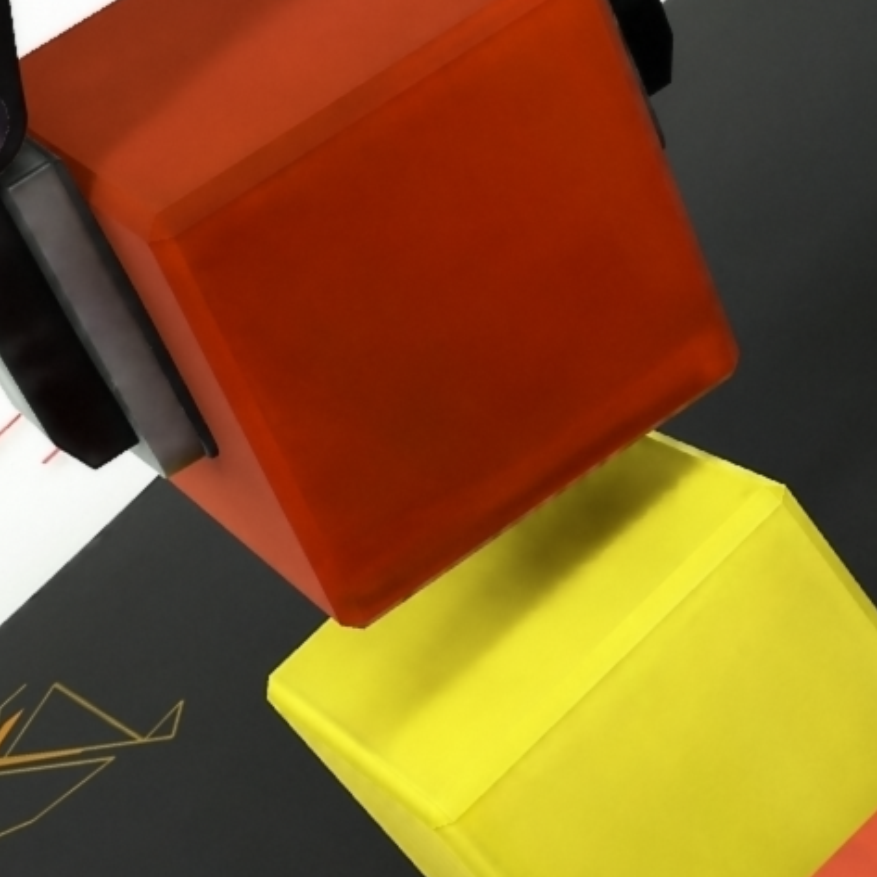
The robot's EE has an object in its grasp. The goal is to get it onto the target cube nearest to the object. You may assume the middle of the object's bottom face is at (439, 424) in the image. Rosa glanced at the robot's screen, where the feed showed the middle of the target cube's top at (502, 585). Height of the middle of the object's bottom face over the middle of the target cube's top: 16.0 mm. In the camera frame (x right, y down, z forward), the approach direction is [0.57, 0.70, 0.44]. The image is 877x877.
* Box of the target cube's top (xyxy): [257, 388, 777, 817]
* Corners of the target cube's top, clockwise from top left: (257, 679), (565, 388), (777, 479), (429, 817)
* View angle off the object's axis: 58.2 degrees
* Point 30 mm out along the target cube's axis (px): (337, 382)
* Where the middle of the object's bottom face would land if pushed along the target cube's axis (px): (523, 529)
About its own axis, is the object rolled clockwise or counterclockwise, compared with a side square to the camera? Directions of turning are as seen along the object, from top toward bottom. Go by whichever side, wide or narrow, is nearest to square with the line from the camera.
Counterclockwise
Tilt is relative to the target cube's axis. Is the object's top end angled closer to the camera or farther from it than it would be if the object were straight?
It's angled closer to the camera.
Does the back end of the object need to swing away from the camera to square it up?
Yes
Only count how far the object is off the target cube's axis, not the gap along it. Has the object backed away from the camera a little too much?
Yes
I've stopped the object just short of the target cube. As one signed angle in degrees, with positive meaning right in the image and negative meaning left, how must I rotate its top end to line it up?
-12.0°
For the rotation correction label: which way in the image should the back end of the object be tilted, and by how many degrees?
Left, 12.0°
